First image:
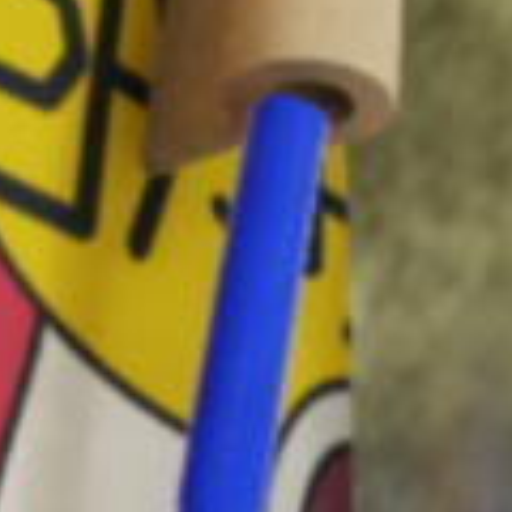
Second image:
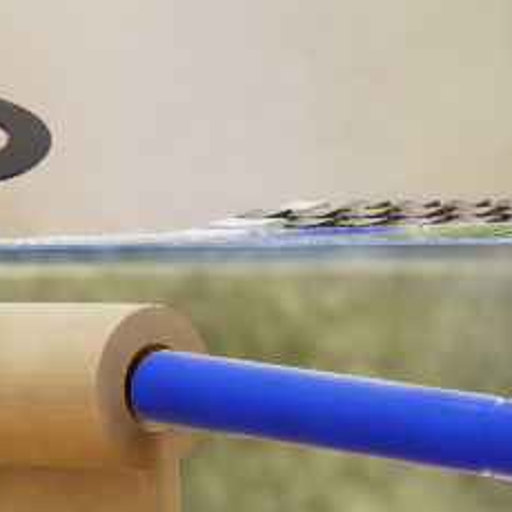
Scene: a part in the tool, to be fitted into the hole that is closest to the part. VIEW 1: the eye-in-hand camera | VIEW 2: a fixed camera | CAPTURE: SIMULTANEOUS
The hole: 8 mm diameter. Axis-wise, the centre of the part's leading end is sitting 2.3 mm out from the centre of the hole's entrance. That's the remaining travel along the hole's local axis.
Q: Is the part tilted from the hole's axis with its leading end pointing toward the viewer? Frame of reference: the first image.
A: Yes

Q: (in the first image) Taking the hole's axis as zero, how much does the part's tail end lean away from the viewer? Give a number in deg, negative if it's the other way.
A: 3

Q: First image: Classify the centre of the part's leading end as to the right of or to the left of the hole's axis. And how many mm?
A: Left, 2 mm

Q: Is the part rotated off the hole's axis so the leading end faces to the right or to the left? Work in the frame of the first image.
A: Right

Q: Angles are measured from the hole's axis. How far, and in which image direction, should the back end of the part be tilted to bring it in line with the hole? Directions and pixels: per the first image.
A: 5° to the right

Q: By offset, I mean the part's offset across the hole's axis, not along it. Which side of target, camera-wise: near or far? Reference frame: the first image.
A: Near.

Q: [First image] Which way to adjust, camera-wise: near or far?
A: Far.
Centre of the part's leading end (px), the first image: x=289, y=113
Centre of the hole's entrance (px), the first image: x=308, y=105
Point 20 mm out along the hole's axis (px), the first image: x=291, y=325
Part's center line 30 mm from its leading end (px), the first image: x=226, y=470
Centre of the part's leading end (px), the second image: x=156, y=386
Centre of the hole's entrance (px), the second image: x=156, y=387
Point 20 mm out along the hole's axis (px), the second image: x=350, y=392
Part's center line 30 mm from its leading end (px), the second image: x=457, y=431
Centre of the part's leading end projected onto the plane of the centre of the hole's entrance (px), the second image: x=134, y=385
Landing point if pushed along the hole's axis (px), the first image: x=291, y=89
